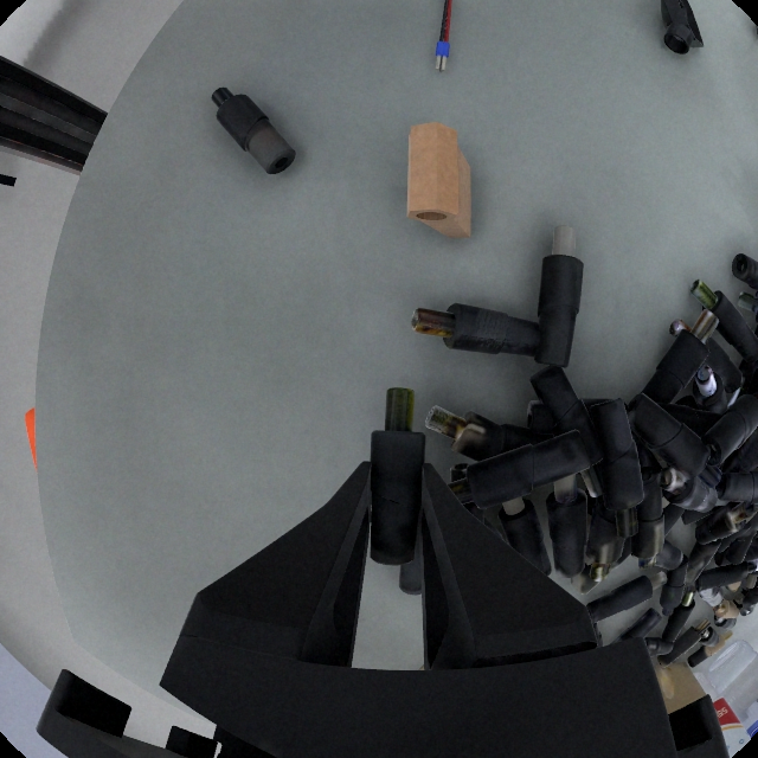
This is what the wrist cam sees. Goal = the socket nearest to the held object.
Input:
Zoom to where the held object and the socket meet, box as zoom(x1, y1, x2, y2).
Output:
zoom(180, 110, 600, 530)
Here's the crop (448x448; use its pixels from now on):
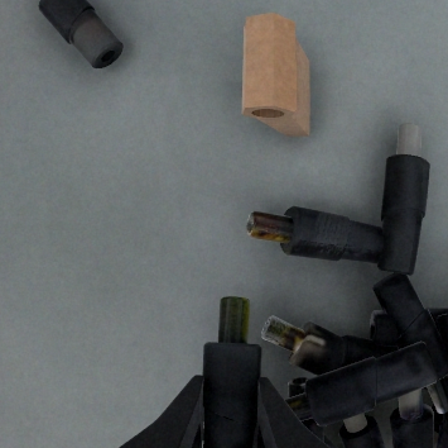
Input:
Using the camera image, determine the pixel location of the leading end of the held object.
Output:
[234, 298]
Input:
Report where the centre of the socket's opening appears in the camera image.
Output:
[268, 113]
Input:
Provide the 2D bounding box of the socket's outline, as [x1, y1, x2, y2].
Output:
[251, 108, 284, 117]
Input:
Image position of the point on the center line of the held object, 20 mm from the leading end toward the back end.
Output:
[232, 363]
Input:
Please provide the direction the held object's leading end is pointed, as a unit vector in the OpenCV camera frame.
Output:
[0.05, -0.99, 0.16]
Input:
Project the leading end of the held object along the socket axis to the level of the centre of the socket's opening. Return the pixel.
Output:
[242, 112]
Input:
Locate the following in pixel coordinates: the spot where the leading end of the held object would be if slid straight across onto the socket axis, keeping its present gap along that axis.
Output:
[260, 300]
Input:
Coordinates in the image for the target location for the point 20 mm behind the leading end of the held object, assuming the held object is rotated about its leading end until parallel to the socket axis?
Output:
[231, 359]
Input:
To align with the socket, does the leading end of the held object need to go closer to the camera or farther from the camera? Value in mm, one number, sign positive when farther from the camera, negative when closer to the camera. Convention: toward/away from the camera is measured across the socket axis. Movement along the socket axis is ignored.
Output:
-0.6
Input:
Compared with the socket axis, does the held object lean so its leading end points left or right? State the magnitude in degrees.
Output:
1° left
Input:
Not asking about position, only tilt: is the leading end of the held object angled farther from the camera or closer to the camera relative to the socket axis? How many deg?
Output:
20° farther
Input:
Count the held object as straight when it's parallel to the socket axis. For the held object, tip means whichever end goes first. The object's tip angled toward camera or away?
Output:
away
